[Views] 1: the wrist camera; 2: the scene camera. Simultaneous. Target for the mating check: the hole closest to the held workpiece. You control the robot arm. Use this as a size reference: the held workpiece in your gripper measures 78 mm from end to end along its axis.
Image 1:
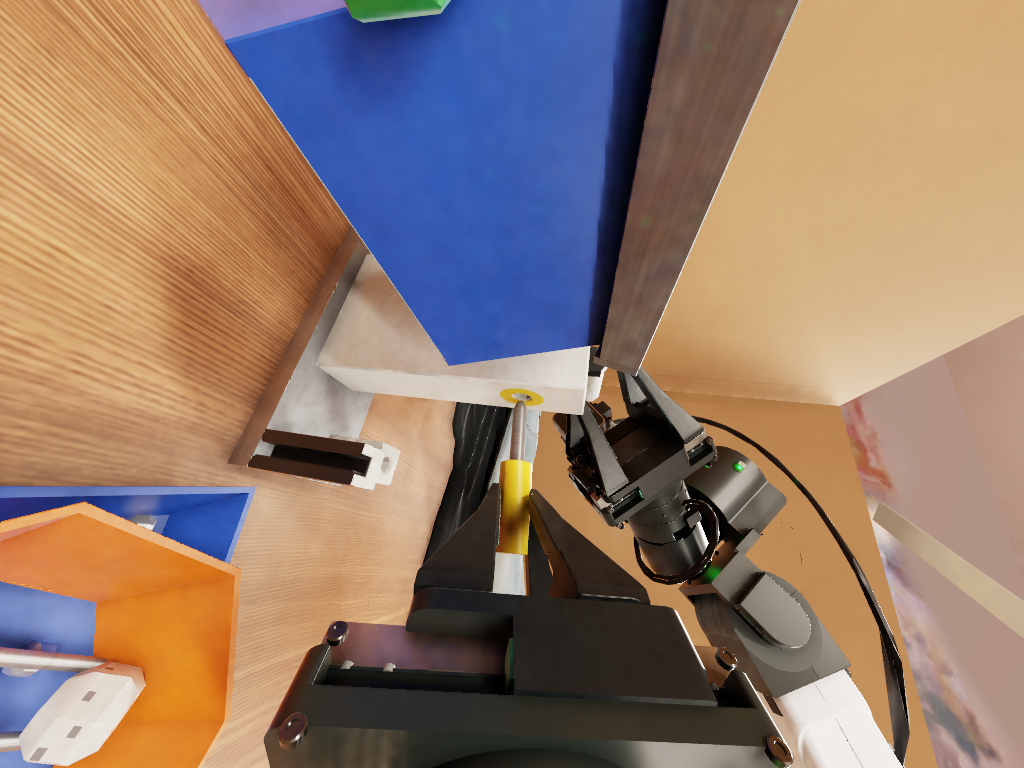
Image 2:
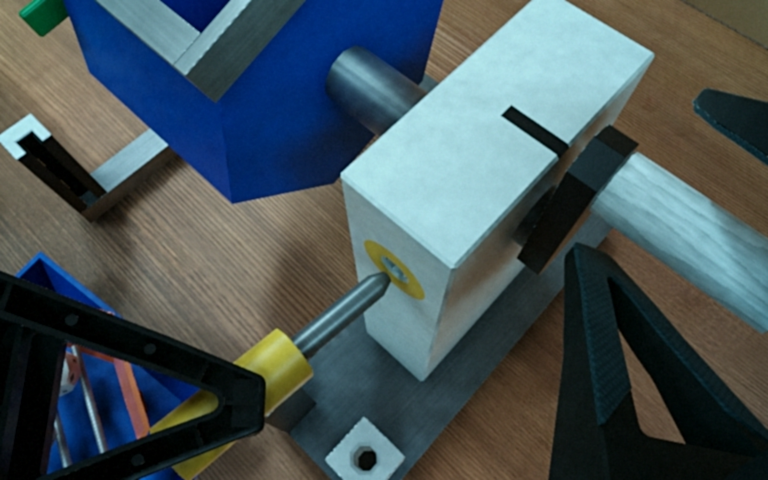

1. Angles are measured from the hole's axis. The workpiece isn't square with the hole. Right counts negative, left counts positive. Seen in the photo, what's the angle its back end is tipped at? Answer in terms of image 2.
6°

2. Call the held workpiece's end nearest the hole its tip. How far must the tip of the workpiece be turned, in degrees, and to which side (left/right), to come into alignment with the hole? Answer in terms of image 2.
6 degrees, left

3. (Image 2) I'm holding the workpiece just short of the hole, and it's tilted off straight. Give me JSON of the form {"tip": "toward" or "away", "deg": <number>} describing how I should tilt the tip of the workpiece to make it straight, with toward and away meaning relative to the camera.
{"tip": "toward", "deg": 5}
